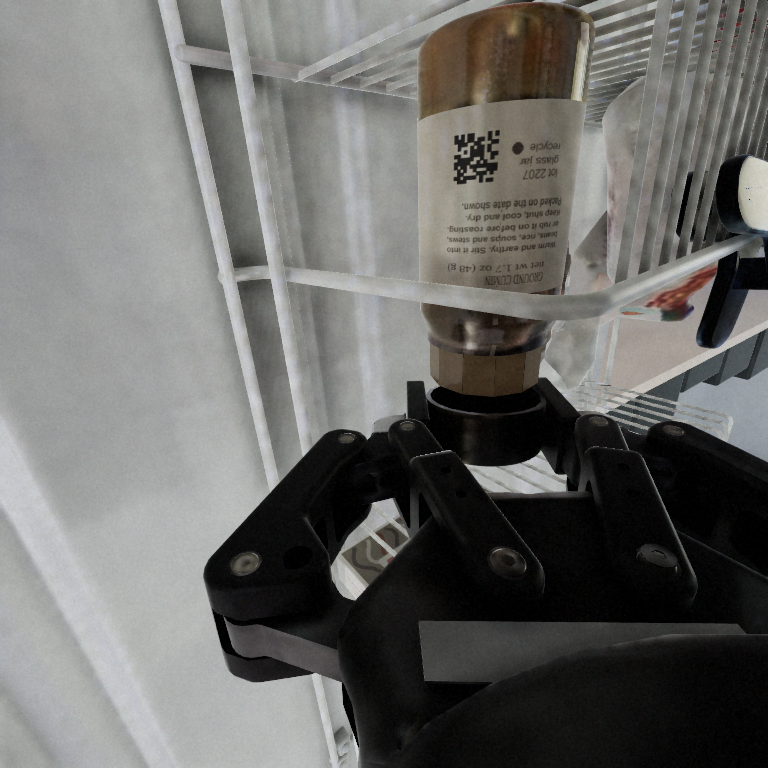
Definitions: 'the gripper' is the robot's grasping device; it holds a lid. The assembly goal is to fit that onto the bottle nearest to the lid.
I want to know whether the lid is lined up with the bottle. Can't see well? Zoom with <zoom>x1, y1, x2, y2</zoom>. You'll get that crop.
<zoom>380, 280, 560, 460</zoom>
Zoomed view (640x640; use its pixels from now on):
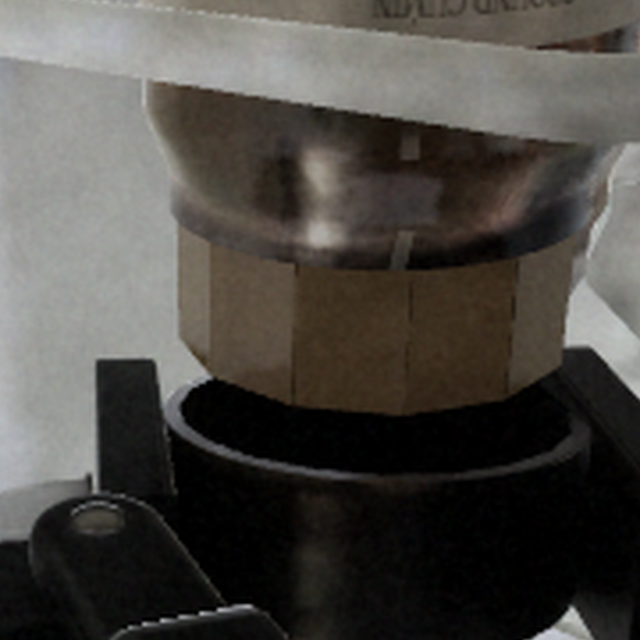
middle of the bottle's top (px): (367, 332)
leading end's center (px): (369, 409)
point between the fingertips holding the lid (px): (329, 420)
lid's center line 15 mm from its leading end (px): (364, 541)
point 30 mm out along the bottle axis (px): (356, 578)
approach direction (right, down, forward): [-0.06, -0.91, -0.41]
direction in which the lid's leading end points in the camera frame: [-0.03, -0.96, -0.27]
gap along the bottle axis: 8.8 mm
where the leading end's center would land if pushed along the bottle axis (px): (373, 333)
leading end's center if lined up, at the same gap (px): (364, 409)
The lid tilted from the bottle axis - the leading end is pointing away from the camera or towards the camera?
away
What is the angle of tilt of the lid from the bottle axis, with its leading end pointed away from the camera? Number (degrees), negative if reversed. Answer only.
8.6
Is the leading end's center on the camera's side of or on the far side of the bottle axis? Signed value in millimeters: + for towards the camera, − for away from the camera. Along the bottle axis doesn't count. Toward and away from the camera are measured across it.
0.0
